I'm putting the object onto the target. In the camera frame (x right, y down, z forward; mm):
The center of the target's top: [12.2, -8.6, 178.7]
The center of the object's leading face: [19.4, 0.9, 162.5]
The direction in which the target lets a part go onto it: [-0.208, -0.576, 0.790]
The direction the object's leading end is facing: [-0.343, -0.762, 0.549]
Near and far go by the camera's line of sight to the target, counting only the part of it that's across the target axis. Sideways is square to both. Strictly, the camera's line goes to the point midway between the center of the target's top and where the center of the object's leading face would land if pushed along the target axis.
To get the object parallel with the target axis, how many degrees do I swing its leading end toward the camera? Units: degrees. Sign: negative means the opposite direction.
-19
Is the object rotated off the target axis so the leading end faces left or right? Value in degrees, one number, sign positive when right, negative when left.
-1
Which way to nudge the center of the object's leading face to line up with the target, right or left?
left
